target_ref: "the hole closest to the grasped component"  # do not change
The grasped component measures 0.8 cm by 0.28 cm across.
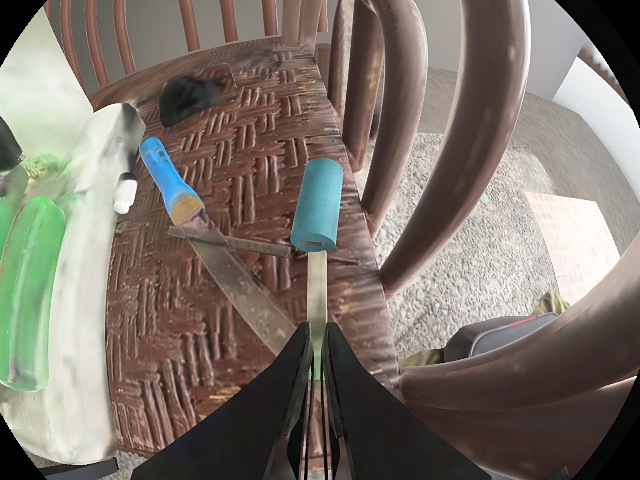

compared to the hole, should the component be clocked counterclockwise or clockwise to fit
clockwise

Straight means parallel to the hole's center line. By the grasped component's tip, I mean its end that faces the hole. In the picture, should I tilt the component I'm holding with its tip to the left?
No

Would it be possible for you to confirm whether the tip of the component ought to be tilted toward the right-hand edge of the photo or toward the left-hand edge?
It ought to be tilted toward the right-hand edge.

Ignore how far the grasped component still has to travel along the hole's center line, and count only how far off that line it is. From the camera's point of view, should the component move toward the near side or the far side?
Toward the near side.

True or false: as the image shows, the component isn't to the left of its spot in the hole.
True

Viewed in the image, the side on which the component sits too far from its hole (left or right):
Right

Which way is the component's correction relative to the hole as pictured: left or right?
Left

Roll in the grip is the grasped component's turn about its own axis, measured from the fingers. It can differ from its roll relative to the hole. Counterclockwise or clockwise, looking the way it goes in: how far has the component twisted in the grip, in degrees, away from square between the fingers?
counterclockwise, 14 degrees

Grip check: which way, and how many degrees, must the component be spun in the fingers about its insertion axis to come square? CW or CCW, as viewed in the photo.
CW 14°
